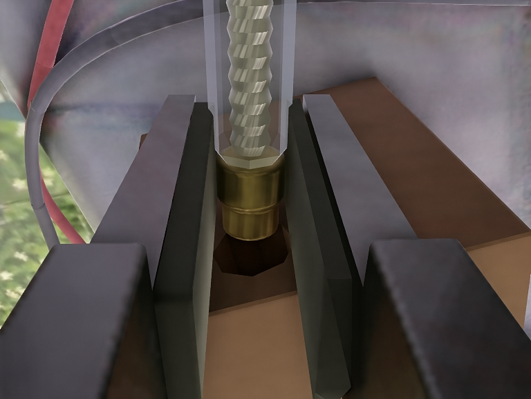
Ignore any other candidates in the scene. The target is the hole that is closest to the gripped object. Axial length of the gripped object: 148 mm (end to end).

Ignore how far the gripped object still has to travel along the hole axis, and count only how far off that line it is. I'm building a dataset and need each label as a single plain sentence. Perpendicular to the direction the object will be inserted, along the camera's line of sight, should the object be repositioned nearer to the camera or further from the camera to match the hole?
It should be repositioned nearer to the camera.
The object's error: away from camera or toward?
Away from the camera.
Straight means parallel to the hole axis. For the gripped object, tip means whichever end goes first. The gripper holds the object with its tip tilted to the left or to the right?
The tip is tilted to the left.
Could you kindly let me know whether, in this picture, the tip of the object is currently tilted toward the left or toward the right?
The tip is tilted toward the left.
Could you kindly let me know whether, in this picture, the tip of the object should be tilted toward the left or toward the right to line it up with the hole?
The tip should be tilted toward the right.
